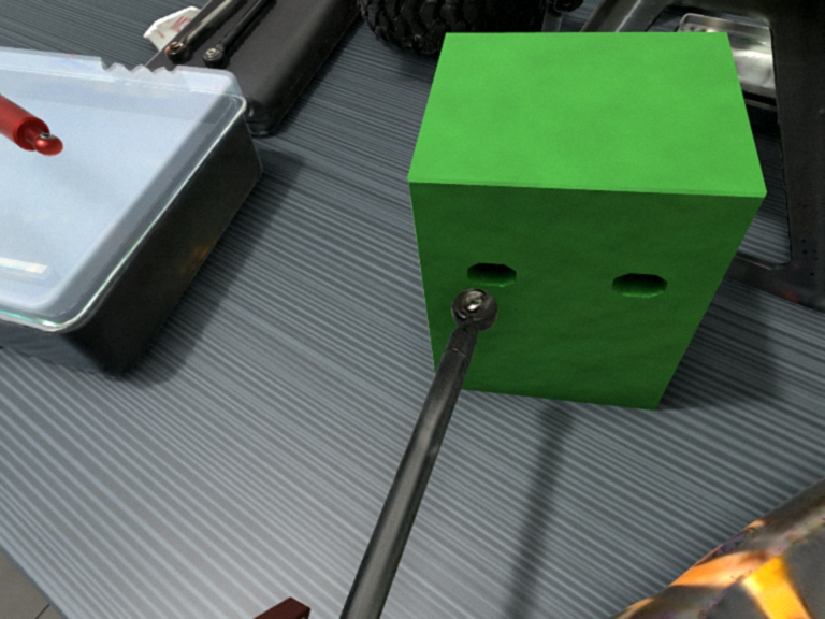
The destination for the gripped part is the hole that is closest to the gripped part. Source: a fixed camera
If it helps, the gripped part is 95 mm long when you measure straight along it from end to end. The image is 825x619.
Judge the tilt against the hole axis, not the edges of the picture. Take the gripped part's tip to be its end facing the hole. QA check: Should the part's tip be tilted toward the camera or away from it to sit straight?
The tip should be tilted 3° toward the camera.

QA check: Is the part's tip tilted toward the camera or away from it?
The tip is tilted 3° away from the camera.

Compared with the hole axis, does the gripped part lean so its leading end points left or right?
Right

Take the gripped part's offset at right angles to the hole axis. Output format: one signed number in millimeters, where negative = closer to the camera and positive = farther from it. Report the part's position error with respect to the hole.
-0.9

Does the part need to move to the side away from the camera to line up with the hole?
Yes

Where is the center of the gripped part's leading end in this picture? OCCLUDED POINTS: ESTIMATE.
(480, 293)

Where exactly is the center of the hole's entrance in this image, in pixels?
(491, 274)

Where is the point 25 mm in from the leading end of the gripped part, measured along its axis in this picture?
(444, 388)

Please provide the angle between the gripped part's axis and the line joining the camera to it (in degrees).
50

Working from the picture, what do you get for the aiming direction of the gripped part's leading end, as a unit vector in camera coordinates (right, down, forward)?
[0.34, -0.74, 0.58]

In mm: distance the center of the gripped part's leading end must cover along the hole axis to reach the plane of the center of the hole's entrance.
6.2 mm

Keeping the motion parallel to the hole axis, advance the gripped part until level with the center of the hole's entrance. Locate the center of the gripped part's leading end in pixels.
(483, 271)

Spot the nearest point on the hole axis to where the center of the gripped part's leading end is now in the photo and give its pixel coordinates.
(488, 297)
